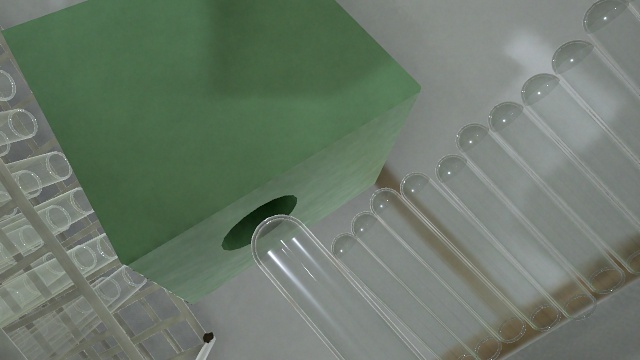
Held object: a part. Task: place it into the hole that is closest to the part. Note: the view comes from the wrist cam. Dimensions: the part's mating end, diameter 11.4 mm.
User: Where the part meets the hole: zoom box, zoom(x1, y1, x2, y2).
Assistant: zoom(170, 40, 490, 360)
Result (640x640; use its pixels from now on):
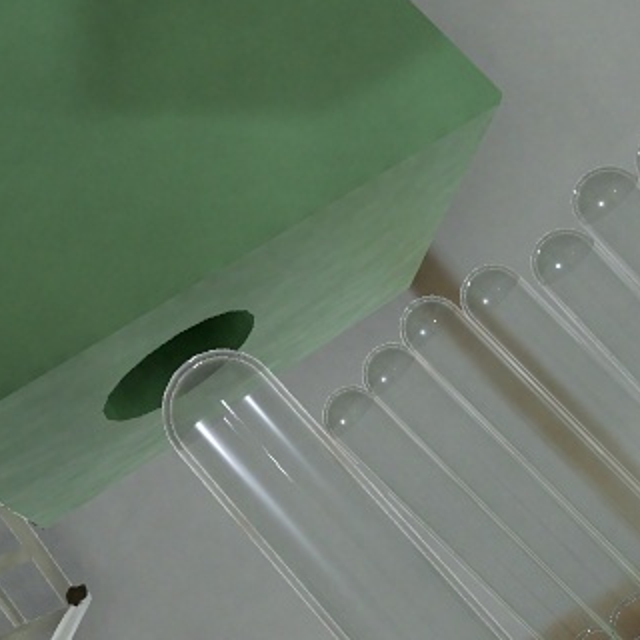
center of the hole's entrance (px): (182, 366)
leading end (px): (183, 365)
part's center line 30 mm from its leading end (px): (403, 614)
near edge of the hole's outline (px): (164, 341)
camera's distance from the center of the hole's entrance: 7.6 cm
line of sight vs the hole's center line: 72.1°
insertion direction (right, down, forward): [-0.59, -0.75, 0.31]
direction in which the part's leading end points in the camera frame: [-0.68, -0.72, 0.18]
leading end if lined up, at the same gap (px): (186, 373)
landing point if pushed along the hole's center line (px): (179, 358)
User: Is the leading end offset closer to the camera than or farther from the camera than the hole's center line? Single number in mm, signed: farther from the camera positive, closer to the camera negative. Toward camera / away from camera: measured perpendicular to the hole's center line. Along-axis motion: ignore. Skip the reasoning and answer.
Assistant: -3
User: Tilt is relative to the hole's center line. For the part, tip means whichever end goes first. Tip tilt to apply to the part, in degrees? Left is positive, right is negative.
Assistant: -6.6°
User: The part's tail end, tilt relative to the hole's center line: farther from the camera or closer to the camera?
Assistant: farther
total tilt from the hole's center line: 9.3°
